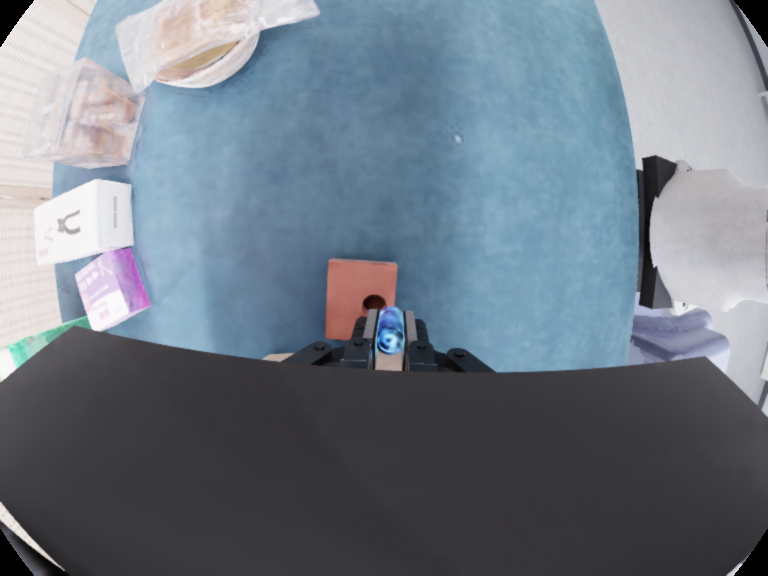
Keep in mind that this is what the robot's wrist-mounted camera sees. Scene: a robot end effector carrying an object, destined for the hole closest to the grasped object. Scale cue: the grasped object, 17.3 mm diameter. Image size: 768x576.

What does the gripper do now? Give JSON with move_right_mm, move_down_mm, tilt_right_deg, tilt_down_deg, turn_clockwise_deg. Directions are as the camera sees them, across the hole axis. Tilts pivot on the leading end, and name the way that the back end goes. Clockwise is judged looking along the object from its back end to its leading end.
{"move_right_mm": -11.0, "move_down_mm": -2.4, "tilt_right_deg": 4, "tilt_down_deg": -5, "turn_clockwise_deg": 0}
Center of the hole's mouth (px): [374, 306]
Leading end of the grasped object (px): [391, 318]
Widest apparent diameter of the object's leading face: 26 px
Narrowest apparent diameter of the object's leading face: 24 px
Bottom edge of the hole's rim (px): [374, 318]
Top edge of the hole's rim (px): [374, 294]
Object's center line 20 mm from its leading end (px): [390, 329]
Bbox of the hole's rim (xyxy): [362, 294, 386, 318]
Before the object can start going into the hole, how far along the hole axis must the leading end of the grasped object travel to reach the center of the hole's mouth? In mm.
Unclear from nearly end-on: about 5 to 30 mm. A side view would settle it.
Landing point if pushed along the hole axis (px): [388, 309]
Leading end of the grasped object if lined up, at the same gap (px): [374, 314]
